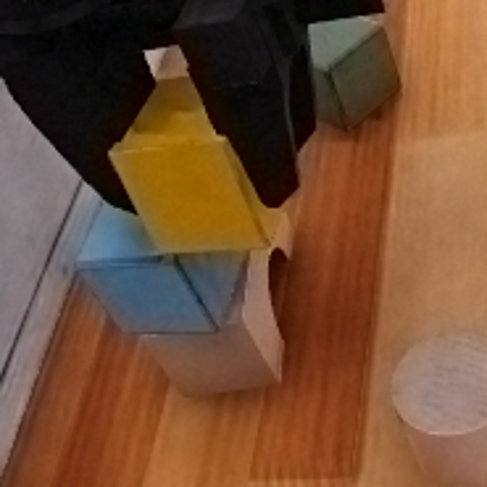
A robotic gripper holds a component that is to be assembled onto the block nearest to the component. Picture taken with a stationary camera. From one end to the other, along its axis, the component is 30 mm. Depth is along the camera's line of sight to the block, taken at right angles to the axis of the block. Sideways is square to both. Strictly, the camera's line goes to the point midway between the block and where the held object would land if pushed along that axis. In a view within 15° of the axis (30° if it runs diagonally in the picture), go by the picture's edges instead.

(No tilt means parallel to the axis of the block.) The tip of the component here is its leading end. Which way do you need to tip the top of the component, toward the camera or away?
toward

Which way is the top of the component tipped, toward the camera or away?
away

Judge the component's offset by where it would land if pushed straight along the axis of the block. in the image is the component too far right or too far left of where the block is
too far right

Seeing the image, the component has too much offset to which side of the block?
The right

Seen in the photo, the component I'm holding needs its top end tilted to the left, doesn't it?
Yes

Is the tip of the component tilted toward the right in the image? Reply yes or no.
no

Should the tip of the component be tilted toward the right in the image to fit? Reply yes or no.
yes

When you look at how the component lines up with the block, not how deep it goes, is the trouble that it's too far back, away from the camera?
No

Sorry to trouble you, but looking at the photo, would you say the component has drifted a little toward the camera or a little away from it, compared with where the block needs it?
toward
